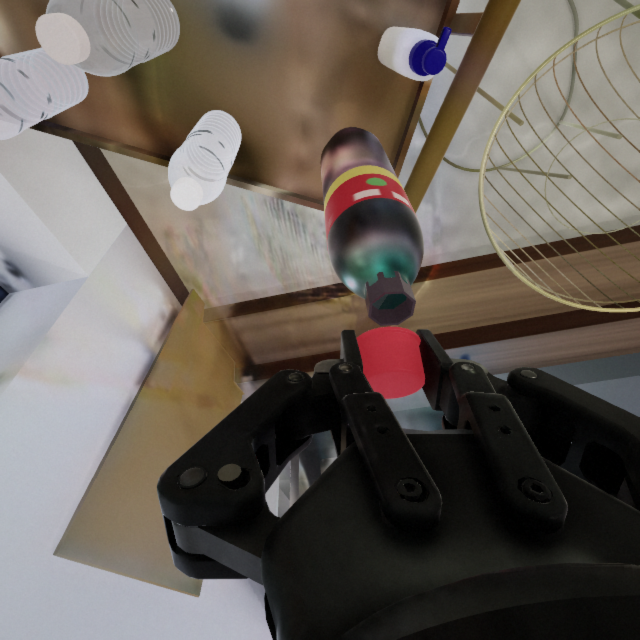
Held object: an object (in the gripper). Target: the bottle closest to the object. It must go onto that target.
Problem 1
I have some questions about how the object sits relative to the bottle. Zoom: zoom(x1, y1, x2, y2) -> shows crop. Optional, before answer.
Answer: zoom(260, 230, 430, 400)
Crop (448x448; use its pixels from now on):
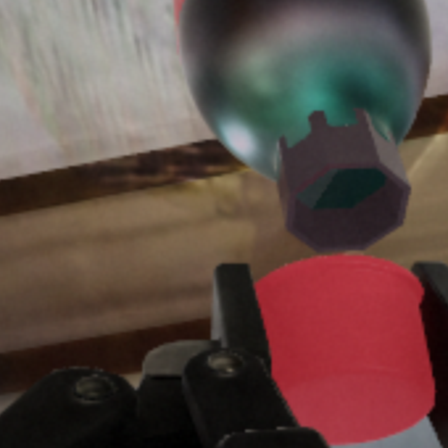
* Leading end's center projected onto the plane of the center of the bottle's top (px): (308, 210)
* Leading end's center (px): (331, 305)
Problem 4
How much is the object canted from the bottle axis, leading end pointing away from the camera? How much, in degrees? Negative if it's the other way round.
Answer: -8
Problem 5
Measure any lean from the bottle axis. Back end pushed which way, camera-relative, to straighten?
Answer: Toward the camera.
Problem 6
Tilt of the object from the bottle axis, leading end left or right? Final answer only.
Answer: Right
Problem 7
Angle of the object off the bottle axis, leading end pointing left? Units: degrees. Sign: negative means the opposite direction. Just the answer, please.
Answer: -5
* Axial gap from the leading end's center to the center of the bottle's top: 25.6 mm
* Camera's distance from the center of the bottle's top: 18.7 cm
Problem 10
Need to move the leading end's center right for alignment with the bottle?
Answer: Yes
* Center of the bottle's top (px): (346, 209)
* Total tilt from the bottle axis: 10 degrees
